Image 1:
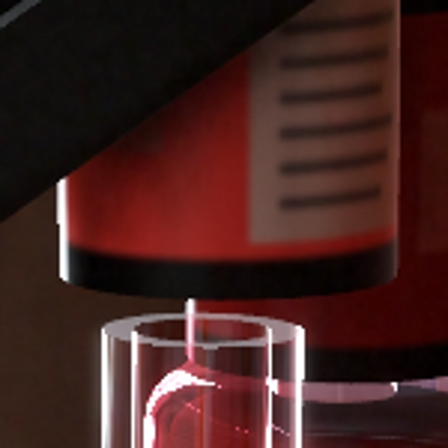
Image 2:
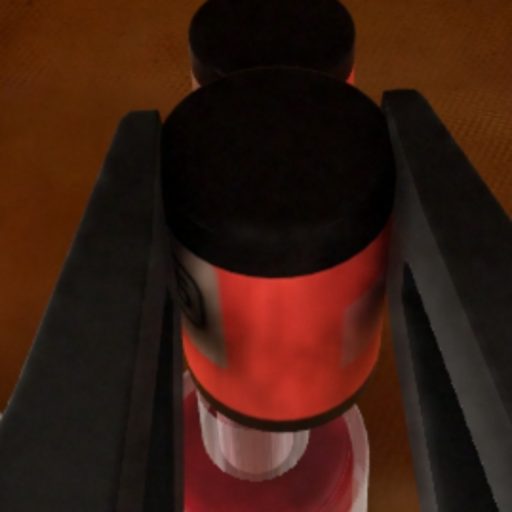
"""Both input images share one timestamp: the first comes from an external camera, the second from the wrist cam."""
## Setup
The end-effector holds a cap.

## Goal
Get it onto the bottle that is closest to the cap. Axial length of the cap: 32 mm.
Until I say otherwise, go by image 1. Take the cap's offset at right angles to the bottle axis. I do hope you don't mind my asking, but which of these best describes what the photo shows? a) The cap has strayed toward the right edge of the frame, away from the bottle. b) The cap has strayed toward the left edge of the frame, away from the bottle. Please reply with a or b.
a

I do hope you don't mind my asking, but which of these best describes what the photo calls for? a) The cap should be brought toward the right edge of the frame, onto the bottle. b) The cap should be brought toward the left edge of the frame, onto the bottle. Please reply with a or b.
b

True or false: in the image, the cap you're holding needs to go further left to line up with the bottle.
True

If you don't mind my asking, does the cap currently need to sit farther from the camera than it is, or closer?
farther

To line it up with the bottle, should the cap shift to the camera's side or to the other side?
the other side

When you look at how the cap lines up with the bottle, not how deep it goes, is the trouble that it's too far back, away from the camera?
No
